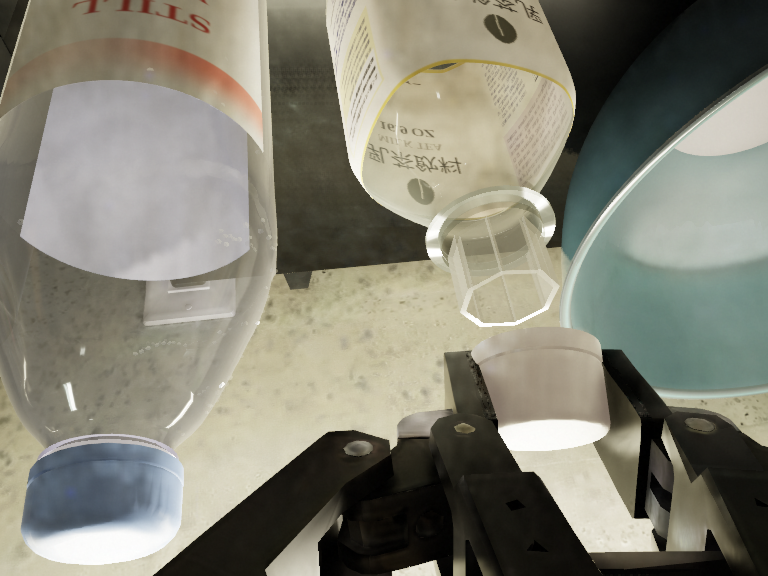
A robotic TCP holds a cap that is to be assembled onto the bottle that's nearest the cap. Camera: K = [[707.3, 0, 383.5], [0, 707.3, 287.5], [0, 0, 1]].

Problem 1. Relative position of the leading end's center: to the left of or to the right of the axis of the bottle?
Right
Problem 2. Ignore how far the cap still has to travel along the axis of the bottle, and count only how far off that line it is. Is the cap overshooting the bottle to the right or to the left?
right
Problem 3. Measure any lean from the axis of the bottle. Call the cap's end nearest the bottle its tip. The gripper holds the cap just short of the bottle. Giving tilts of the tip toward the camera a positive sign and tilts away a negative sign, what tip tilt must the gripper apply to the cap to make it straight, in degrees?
-7°
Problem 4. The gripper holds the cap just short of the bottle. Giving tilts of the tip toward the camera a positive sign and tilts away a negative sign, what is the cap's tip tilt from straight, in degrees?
+7°
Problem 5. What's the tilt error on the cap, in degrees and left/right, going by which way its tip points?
9° right
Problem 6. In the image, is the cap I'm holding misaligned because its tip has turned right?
Yes
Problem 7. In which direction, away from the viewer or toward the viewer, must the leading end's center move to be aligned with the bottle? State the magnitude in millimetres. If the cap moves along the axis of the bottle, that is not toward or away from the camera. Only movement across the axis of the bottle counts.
Toward, 4.1 mm
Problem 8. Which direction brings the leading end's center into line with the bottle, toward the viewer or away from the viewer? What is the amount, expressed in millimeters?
Toward, 4.1 mm
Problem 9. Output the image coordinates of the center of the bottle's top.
(509, 299)
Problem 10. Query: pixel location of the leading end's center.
(534, 351)
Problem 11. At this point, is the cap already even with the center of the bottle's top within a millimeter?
No
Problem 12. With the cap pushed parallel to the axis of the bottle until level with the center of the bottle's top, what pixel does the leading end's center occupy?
(520, 305)
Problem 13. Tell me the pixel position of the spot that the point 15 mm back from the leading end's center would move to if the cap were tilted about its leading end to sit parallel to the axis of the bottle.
(552, 410)
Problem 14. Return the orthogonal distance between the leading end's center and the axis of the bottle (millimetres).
4.7 mm
